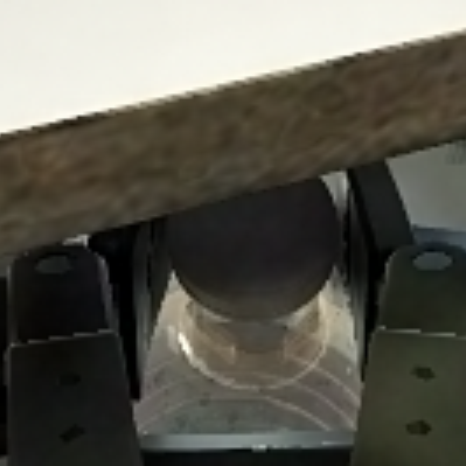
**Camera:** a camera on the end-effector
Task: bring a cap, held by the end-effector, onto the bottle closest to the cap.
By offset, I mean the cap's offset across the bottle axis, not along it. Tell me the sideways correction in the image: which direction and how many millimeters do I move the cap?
Right, 1.2 mm
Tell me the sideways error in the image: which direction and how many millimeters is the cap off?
Left, 1.2 mm
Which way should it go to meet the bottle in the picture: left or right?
Right
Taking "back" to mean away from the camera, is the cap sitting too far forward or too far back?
too far back
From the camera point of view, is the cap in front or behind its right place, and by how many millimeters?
Behind, 2.6 mm
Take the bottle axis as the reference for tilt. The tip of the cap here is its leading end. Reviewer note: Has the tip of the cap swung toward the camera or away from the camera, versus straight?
The tip has swung 14° away from the camera.
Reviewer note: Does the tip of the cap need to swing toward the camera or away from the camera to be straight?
The tip needs to swing 14° toward the camera.
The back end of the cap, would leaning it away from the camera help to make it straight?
Yes
